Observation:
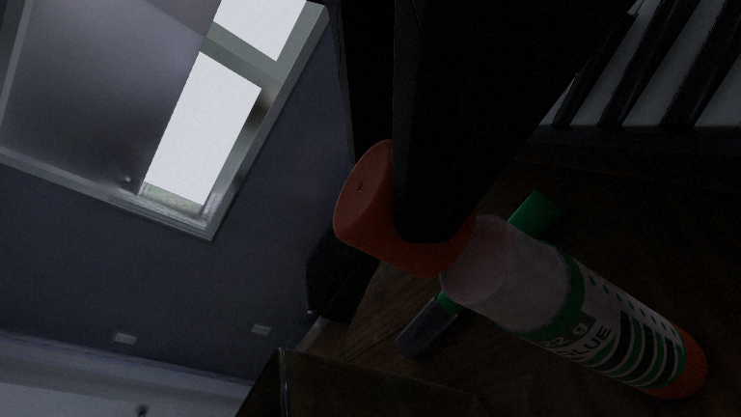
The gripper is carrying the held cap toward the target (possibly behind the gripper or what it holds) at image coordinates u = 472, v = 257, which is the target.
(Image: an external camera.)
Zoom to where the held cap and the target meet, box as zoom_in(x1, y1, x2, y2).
zoom_in(300, 130, 570, 400)
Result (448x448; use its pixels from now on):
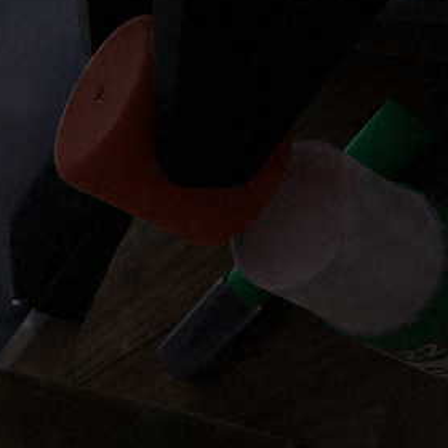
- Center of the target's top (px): (286, 211)
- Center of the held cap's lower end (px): (226, 163)
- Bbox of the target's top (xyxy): [229, 139, 355, 289]
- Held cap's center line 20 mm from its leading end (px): (118, 104)
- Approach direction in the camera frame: [0.81, 0.43, 0.40]
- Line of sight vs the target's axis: 48°
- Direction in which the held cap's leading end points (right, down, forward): [0.82, 0.43, 0.39]
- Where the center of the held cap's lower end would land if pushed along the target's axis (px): (263, 184)
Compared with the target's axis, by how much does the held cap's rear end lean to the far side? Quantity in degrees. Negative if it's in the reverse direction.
0
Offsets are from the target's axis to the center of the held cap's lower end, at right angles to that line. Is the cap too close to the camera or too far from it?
Too far
